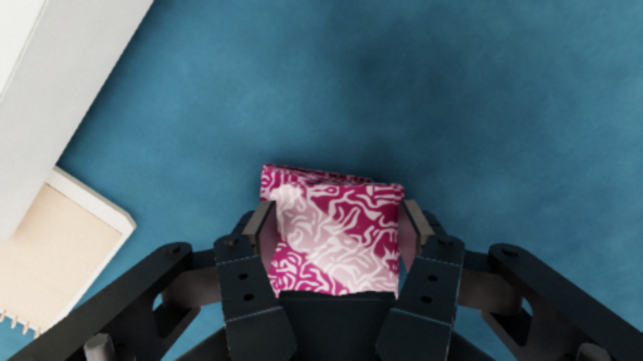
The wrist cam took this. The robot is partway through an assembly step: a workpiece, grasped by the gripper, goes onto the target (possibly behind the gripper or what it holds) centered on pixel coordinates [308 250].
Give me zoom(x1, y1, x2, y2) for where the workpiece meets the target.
zoom(210, 21, 550, 361)
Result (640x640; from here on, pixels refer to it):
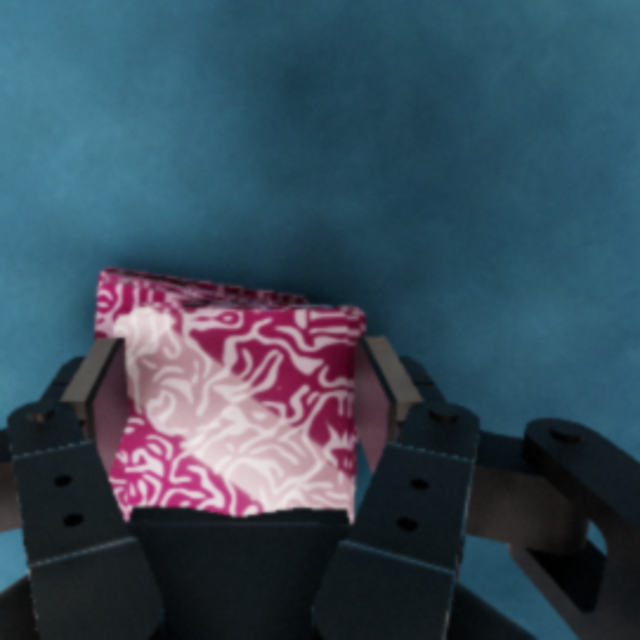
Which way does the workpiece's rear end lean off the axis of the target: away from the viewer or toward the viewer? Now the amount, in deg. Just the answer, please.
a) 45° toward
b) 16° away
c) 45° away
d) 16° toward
d
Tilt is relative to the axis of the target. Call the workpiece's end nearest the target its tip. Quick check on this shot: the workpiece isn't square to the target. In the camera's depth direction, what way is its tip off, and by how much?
Away from the camera, 16°
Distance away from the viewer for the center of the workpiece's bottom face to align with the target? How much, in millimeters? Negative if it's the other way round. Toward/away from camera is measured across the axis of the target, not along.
+2.8
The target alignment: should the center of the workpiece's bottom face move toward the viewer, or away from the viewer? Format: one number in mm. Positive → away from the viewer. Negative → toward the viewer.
+2.8
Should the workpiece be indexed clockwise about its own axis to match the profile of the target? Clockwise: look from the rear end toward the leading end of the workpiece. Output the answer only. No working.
Yes
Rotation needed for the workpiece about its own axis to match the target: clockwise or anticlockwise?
Clockwise
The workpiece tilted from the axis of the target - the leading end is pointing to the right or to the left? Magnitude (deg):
Left, 1°
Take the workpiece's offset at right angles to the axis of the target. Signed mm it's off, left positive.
-17.1 mm
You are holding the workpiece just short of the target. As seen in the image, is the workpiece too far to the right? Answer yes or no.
Yes
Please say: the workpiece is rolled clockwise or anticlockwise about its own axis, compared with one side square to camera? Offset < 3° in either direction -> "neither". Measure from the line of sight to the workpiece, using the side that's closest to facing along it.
neither
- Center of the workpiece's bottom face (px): [244, 465]
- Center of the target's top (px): [186, 432]
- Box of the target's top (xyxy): [78, 278, 323, 553]
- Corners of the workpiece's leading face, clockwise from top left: [131, 301], [366, 305], [347, 613], [139, 605]
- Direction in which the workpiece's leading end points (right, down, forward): [0.05, -0.22, 0.97]
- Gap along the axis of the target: 12.8 mm
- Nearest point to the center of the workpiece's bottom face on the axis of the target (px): [180, 464]
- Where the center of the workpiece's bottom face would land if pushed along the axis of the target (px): [247, 433]
